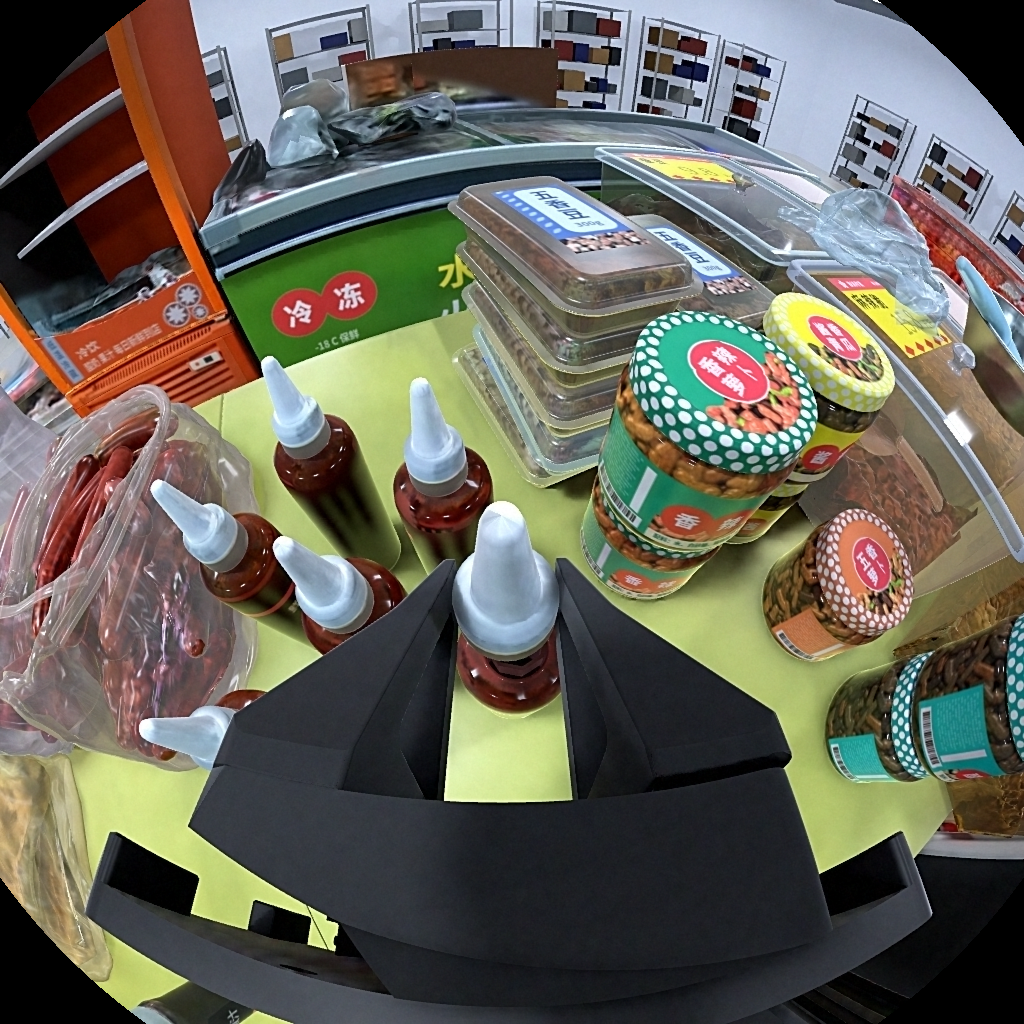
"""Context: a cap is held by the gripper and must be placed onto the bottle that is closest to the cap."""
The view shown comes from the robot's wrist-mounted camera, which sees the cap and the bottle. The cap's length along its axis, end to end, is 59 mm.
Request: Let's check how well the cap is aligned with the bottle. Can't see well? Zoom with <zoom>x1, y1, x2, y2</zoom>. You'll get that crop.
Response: <zoom>380, 470, 630, 720</zoom>
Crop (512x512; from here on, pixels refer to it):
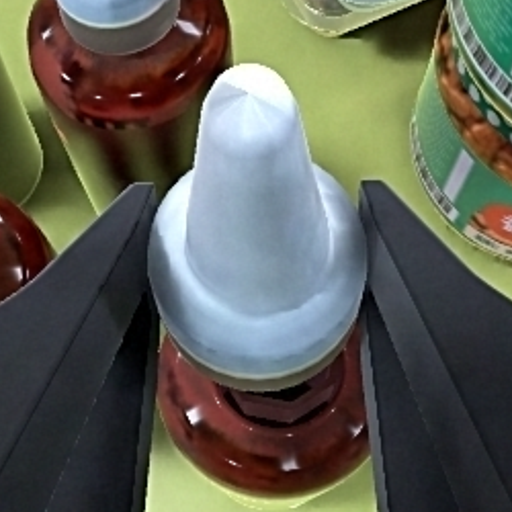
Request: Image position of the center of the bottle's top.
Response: (280, 346)
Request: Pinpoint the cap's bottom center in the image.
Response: (259, 295)
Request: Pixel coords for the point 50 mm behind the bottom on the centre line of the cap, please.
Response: (254, 143)
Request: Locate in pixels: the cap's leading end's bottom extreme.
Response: (259, 393)
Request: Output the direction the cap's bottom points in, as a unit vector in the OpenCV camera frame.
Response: [0.00, 0.49, 0.87]
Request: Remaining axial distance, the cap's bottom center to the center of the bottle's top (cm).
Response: Hard to tell when looking along the axis: probably 1.5 to 3.1 cm. A side view would help.
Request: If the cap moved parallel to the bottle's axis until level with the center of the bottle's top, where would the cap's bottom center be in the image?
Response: (260, 338)
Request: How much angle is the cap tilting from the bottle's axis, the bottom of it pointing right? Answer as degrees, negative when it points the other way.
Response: 0.1
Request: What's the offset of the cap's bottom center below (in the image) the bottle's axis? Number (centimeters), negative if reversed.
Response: -0.1
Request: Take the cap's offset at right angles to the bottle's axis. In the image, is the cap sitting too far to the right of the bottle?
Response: No
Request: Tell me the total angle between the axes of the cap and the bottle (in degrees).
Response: 0.4 degrees
